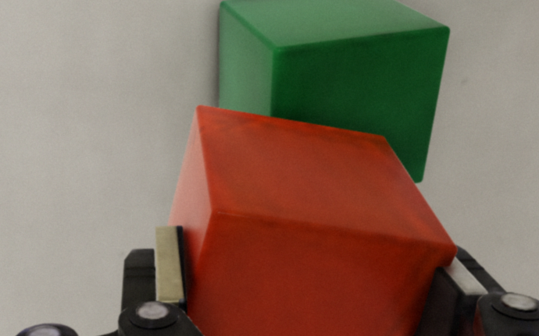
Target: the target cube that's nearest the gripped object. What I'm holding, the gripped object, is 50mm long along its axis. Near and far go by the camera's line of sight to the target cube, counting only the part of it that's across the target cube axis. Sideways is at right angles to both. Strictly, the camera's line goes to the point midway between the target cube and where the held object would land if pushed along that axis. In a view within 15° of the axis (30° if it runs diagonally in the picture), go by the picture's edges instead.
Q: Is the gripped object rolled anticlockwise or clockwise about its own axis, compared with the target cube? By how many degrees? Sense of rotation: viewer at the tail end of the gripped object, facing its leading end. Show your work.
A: Across its leading end, its midline runs from [175, 186] to [352, 214]
Matched to the target cube, that would run from [173, 204] to [357, 196]
So it's rolled about 13° clockwise
=> clockwise, 13 deg
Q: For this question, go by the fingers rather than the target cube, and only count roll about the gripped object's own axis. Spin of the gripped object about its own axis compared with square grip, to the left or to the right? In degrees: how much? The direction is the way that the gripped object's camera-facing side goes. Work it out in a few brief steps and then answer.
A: Across its leading end, its midline runs from [175, 186] to [352, 214]
Square in the fingers, that would run from [173, 202] to [357, 198]
So it's rolled about 12° to the right
=> right, 12 deg
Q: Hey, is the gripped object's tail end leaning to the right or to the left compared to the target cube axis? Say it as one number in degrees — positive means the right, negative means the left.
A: -9
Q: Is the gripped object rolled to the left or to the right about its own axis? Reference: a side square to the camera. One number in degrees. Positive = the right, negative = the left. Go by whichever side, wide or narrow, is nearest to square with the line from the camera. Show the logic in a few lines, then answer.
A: Across its leading end, its midline runs from [175, 186] to [352, 214]
Square to the camera, that would run from [177, 224] to [356, 175]
So it's rolled about 29° to the right
=> 29
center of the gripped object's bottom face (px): [265, 200]
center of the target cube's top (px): [356, 122]
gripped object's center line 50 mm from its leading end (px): [301, 326]
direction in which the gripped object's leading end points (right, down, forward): [0.00, -0.53, 0.85]
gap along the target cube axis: 12.8 mm
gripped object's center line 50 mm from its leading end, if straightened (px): [349, 319]
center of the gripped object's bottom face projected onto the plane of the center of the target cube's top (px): [249, 178]
